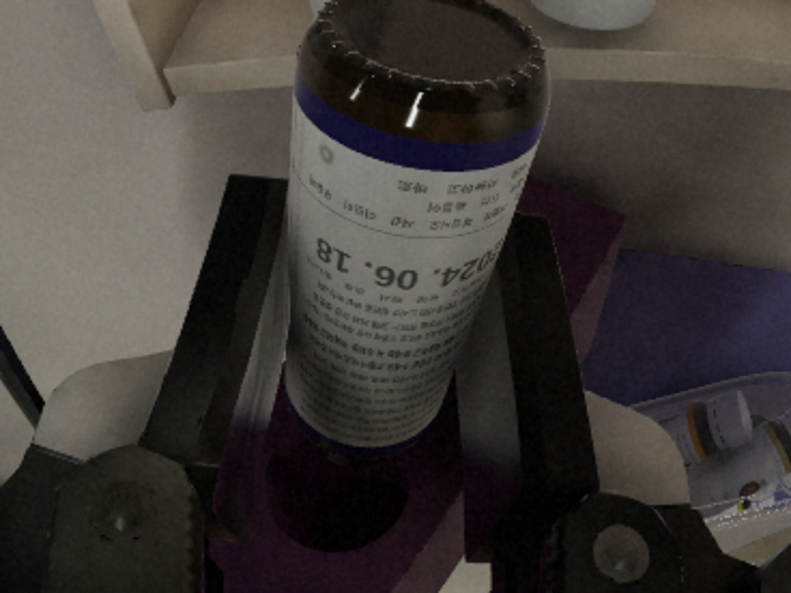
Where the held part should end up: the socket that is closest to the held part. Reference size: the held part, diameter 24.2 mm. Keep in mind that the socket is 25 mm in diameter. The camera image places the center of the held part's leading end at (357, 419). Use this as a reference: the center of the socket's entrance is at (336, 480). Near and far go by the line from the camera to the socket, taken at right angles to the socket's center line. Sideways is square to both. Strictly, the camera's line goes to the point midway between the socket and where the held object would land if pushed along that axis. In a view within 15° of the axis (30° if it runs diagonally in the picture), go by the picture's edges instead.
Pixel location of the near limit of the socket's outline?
(366, 545)

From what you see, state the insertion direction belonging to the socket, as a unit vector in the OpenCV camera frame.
[0.12, 0.58, 0.80]

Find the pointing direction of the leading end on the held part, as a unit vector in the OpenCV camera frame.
[-0.12, 0.66, 0.75]

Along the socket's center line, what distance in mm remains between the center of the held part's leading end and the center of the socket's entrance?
5 mm

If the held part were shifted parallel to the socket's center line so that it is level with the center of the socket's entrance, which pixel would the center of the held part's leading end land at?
(360, 429)

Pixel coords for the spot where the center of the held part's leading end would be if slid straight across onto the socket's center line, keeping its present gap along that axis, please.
(331, 471)

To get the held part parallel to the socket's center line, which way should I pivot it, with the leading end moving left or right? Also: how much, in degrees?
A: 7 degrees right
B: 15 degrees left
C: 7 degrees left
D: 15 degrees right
D

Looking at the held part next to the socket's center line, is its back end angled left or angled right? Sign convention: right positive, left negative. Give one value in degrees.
15

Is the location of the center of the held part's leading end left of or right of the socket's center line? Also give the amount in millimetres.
8 mm right

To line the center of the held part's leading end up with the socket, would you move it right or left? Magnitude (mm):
8 mm left

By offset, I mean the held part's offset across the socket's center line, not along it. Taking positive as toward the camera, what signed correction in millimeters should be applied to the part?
+7 mm
